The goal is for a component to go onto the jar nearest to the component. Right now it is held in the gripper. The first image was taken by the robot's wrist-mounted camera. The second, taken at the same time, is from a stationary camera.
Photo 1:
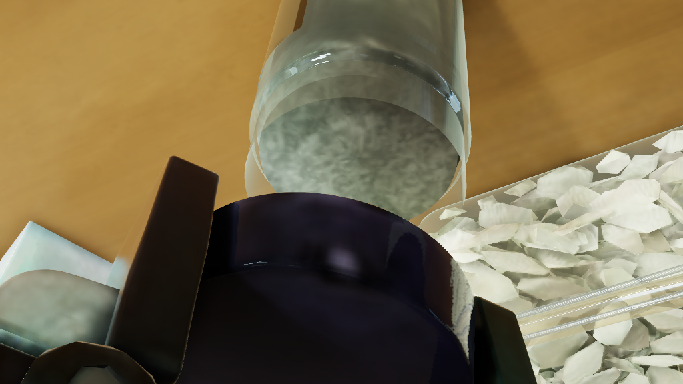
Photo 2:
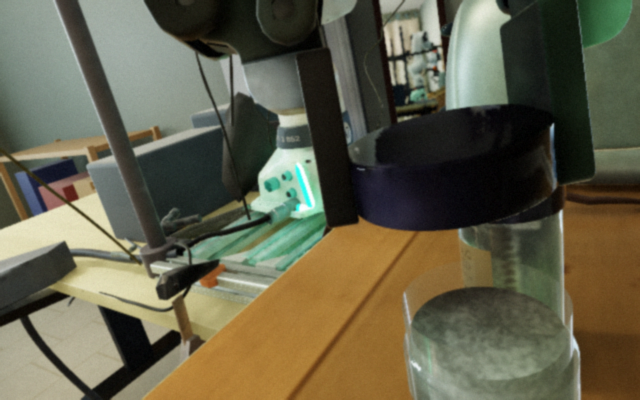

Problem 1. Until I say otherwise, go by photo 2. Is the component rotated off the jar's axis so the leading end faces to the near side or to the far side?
Far side
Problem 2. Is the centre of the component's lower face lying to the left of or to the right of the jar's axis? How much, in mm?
Left, 5 mm
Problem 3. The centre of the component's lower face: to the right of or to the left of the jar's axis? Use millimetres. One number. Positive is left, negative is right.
5
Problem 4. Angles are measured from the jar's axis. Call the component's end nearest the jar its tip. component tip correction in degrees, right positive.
-3
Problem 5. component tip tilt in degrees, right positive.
3
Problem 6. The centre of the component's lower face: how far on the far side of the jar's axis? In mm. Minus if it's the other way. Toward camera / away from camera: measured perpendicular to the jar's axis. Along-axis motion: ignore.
0
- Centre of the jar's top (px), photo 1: (357, 158)
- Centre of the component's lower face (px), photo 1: (319, 306)
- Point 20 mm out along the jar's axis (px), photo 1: (349, 235)
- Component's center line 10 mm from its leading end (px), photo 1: (308, 362)
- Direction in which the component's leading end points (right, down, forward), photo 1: [0.13, -0.66, 0.74]
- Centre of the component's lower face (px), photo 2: (448, 186)
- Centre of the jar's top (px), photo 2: (483, 326)
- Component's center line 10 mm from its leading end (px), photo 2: (442, 144)
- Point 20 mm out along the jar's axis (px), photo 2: (477, 257)
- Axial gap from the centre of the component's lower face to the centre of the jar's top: 39 mm
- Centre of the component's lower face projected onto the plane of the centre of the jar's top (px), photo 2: (463, 325)
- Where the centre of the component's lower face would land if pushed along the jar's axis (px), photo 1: (340, 141)
